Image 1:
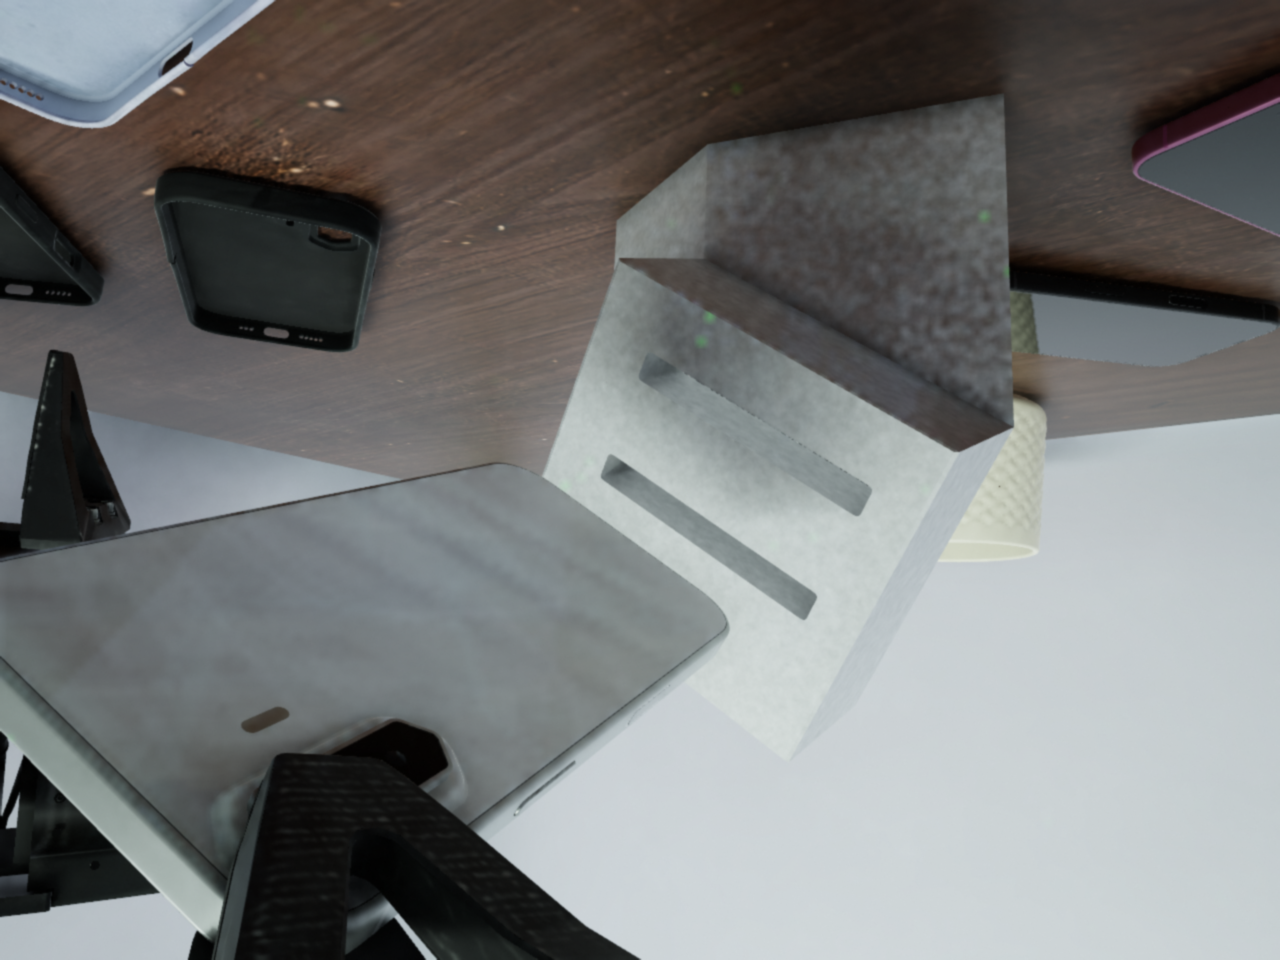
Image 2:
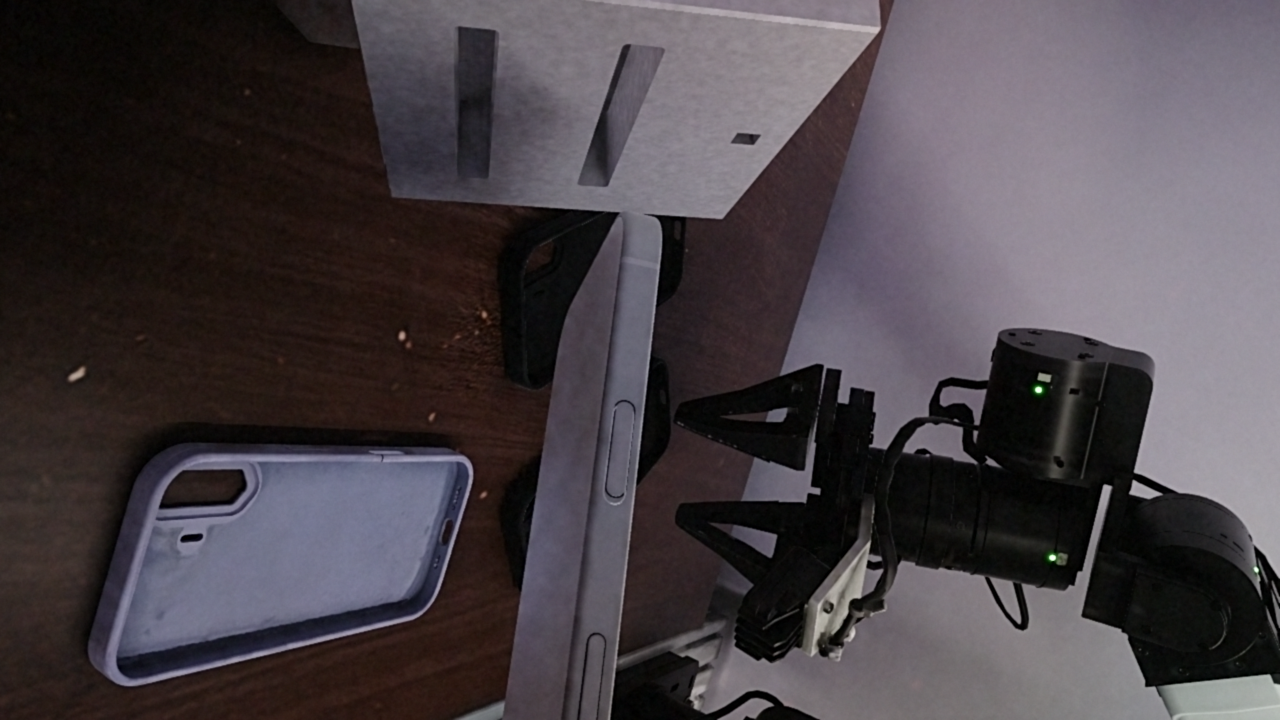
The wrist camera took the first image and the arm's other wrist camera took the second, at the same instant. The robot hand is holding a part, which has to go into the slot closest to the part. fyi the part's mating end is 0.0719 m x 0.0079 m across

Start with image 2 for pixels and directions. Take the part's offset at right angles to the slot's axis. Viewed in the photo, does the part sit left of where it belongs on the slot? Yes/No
Yes
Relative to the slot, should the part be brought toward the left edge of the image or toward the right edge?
It should be brought toward the right edge.
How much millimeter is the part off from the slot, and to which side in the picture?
1.6 mm to the left
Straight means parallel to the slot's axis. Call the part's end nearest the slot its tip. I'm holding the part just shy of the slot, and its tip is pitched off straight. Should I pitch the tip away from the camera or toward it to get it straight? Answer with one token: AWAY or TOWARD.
TOWARD
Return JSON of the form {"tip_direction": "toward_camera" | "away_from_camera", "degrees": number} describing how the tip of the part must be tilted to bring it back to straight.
{"tip_direction": "toward_camera", "degrees": 10}
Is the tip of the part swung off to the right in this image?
Yes.
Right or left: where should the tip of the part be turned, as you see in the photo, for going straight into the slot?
left
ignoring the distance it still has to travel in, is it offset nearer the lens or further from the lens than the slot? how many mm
further from the lens, 4.8 mm
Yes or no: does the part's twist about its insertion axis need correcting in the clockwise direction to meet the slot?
No
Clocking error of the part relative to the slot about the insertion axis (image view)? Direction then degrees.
CW 4 deg
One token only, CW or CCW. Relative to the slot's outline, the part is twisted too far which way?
CW
